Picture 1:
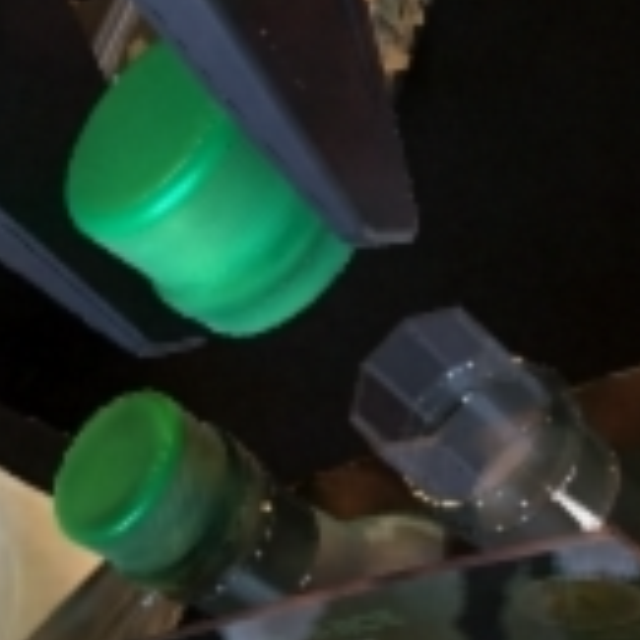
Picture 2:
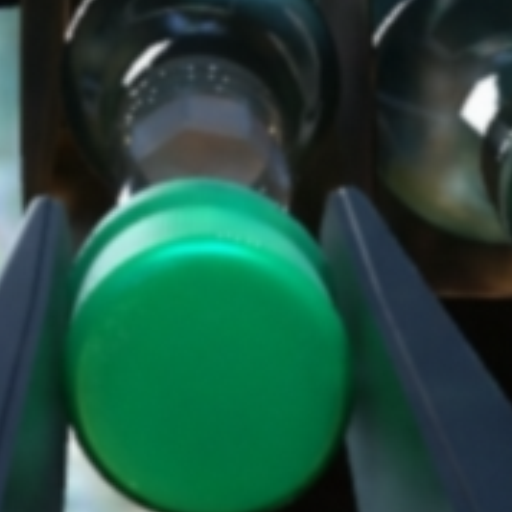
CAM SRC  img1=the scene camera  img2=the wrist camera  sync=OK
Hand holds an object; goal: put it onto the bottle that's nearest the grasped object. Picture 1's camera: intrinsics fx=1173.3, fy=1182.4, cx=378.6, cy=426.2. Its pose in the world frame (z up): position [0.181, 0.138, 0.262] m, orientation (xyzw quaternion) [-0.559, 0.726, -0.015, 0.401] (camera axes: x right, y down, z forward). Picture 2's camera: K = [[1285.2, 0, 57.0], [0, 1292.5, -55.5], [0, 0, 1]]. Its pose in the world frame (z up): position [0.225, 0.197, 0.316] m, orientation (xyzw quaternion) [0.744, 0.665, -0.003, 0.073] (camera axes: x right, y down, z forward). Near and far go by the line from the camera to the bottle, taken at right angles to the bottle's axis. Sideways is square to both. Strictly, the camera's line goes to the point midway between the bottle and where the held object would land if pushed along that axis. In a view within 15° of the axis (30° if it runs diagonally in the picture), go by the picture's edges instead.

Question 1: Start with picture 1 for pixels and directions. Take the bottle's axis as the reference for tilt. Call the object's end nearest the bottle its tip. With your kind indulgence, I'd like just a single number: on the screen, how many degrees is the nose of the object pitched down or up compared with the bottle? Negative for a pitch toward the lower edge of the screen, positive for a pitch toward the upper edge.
+3°

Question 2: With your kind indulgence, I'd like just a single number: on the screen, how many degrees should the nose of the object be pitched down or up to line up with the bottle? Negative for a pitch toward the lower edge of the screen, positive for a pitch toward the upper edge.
-3°

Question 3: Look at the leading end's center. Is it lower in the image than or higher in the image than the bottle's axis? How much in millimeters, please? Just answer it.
Higher, 1.6 mm
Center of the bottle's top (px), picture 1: (418, 378)
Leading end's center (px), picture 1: (280, 231)
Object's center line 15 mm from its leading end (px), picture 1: (183, 148)
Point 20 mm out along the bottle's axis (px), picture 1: (321, 289)
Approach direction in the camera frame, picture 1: [0.57, 0.47, 0.68]
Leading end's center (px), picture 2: (199, 305)
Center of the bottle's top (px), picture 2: (203, 202)
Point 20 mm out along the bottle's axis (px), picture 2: (206, 260)
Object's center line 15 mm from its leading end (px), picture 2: (205, 365)
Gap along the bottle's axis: 28.5 mm
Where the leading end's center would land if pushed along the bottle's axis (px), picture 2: (197, 215)
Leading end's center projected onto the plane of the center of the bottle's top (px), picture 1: (423, 366)

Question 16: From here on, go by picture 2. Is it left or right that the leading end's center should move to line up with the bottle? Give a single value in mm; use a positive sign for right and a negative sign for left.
0.8

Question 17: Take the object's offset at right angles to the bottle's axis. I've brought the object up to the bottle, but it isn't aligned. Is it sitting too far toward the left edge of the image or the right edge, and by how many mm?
The left edge, 0.8 mm
